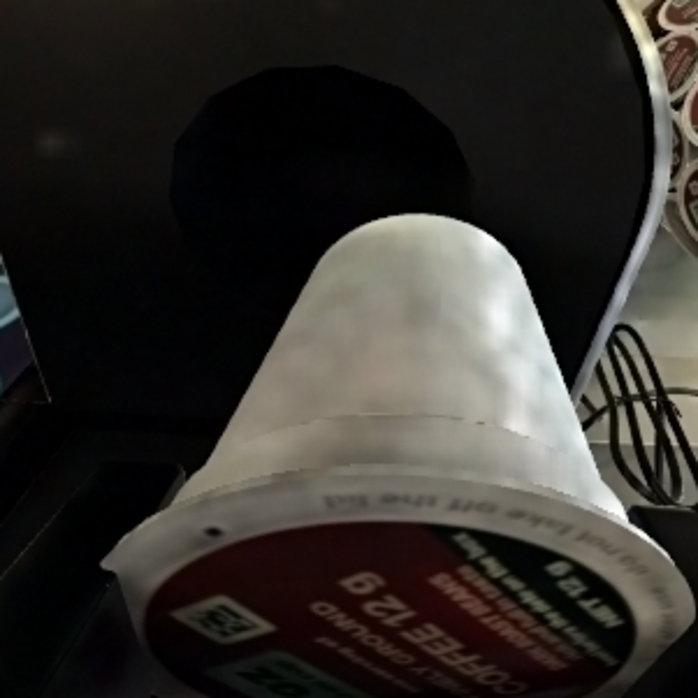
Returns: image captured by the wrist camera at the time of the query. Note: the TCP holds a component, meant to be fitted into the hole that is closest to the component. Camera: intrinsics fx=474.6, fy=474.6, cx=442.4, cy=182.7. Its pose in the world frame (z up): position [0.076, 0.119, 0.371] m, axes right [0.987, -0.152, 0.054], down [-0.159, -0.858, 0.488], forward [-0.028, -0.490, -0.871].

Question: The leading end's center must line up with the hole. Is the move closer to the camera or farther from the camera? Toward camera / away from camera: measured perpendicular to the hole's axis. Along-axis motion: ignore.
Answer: Closer
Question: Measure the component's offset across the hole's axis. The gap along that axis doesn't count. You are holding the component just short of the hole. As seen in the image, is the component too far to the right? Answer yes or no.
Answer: Yes
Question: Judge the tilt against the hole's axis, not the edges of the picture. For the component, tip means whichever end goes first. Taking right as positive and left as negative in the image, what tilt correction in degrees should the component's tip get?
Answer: -4°
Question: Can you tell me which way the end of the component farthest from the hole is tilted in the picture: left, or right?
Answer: Left
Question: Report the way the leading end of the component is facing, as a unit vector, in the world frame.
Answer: [0.05, -0.04, -1.00]
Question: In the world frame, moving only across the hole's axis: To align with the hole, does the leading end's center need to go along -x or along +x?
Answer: -x
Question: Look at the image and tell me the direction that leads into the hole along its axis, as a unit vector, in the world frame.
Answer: [0.00, 0.00, -1.00]
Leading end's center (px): [418, 298]
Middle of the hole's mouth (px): [328, 212]
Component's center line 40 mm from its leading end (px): [397, 581]
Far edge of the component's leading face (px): [404, 370]
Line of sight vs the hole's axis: 34 deg
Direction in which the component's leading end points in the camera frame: [0.00, -0.46, 0.89]
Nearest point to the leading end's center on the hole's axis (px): [314, 261]
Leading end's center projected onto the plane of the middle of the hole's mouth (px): [417, 246]
